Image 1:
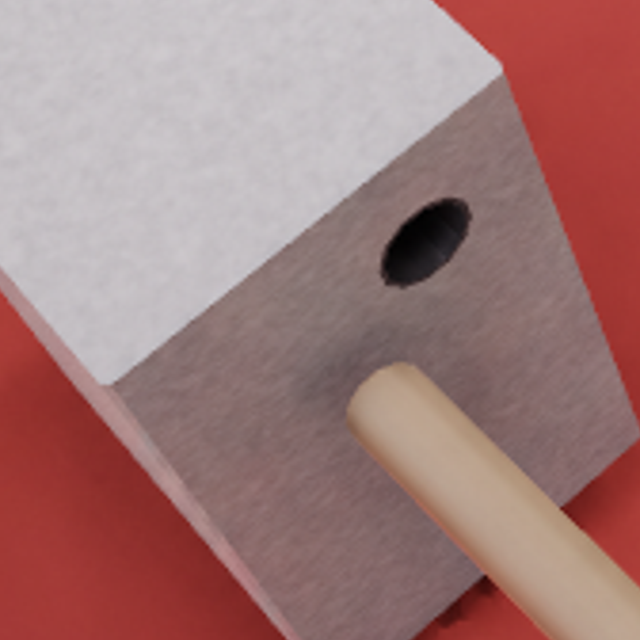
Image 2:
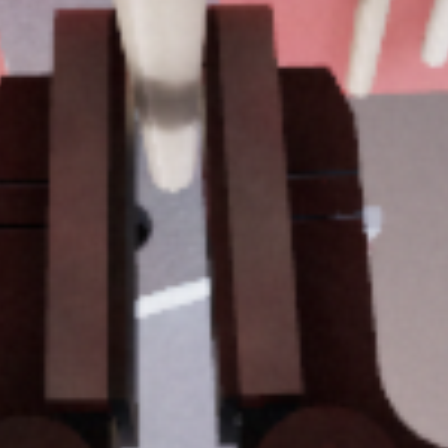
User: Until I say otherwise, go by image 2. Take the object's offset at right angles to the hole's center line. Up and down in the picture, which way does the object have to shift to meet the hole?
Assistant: Down

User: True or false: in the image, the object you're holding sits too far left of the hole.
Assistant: False

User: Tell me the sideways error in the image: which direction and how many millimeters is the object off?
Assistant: Right, 7.2 mm

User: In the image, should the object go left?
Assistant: Yes

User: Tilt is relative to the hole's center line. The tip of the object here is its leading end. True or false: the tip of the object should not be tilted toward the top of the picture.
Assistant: True

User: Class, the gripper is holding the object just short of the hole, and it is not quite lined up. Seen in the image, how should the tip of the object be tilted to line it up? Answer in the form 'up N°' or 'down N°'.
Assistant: down 3°
